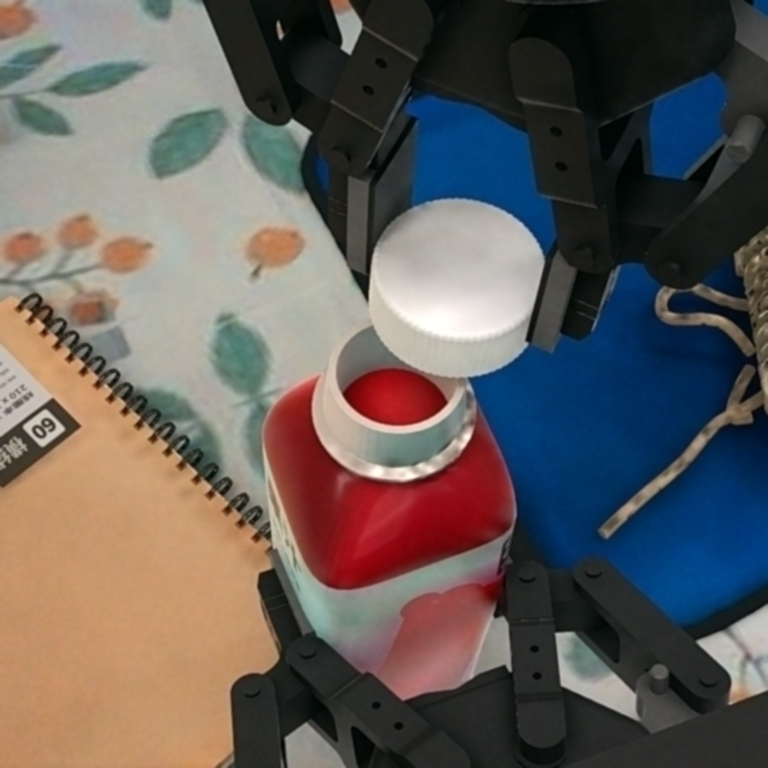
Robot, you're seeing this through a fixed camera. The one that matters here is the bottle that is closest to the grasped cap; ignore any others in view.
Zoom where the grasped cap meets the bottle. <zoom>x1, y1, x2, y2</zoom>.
<zoom>250, 70, 720, 540</zoom>
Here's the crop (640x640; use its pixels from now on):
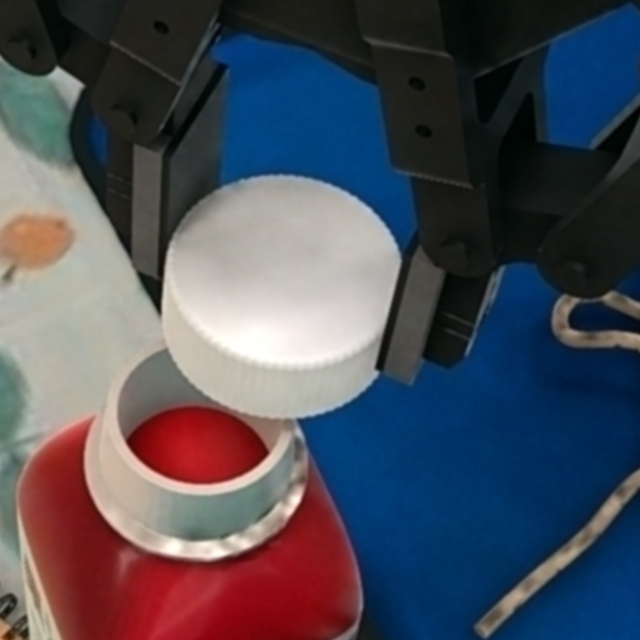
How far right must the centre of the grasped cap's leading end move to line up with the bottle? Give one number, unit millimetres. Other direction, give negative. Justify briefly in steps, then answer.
Lower end at [277, 321], bottle at [200, 411]
Gap along the axis ≈ 6.3 mm
Pushed straight on, it lands at [274, 340]
Its miss has a component of 65.5 px right
Scale that way ≈ 5.68 px/mm
Offset = 65.5 / 5.68 = 11.5 mm
Final answer: -11.5
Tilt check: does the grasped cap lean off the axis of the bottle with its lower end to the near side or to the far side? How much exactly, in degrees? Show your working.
If it were straight, the grasped cap would be seen about 34° from end-on
It's seen about 35° from end-on
Its top leans 35 - 34 = 1° to the far side, so its lower end points to the near side
Final answer: 1° to the near side
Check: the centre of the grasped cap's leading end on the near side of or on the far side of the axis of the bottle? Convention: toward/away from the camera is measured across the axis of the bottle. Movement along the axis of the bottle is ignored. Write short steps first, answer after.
Lower end at [277, 321], bottle at [200, 411]
Gap along the axis ≈ 6.3 mm
Pushed straight on, it lands at [274, 340]
Its miss has a component of 79.5 px to the far side
Scale that way ≈ 4.82 px/mm
Offset = 79.5 / 4.82 = 16.5 mm
Final answer: far side
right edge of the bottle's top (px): [295, 422]
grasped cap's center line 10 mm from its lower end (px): [282, 288]
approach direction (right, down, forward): [-0.04, 0.50, 0.86]
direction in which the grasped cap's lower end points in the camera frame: [-0.04, 0.52, 0.85]
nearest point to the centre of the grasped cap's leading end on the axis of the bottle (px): [202, 392]
